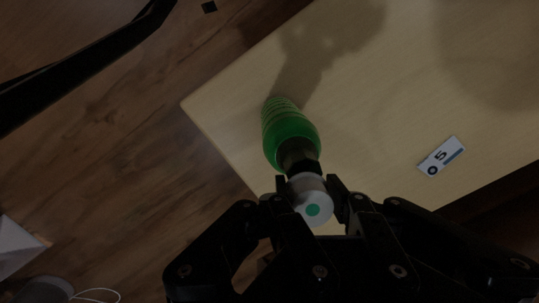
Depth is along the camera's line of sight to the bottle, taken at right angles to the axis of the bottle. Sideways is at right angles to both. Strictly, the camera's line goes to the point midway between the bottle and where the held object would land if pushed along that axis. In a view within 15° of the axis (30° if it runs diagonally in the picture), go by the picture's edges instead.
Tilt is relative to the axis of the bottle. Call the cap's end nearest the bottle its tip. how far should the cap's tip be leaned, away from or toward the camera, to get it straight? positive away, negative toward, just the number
-4°
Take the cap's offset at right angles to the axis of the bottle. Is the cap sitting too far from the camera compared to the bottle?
Yes
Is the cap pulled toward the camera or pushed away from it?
pushed
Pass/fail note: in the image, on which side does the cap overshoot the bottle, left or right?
Left
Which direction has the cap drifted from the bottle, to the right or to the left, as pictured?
It has drifted to the left.
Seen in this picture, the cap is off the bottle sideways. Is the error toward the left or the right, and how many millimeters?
Toward the left, 5 mm
